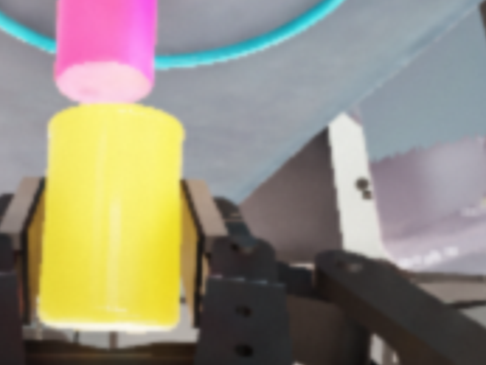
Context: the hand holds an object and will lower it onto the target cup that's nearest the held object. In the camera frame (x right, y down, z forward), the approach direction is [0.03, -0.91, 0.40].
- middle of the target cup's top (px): [103, 87]
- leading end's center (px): [115, 131]
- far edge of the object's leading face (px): [113, 154]
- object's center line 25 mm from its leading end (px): [112, 220]
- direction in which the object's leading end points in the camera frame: [0.04, -0.92, 0.39]
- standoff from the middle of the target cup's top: 14.2 mm
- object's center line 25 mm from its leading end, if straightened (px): [112, 219]
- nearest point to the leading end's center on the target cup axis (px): [101, 132]
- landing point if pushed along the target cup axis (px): [117, 86]

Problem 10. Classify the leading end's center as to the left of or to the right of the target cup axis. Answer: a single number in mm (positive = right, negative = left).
3.8

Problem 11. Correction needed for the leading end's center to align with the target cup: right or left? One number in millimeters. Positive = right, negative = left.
-3.8

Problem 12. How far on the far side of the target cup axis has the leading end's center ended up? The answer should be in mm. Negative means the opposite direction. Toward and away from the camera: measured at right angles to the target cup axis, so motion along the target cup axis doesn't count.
-1.3
